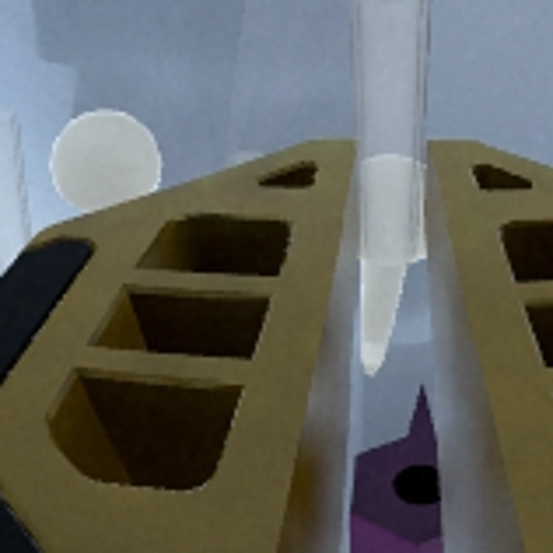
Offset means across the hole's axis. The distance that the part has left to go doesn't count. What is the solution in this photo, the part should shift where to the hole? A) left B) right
B

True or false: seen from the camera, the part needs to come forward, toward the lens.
True

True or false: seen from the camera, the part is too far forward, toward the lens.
False

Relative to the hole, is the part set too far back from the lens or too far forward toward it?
Too far back from the lens, 1.5 mm.

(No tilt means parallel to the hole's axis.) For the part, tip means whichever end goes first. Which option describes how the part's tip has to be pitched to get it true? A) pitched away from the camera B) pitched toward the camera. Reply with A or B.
B

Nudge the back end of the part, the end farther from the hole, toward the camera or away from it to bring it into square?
Away from it

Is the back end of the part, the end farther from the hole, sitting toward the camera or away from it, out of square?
Toward the camera
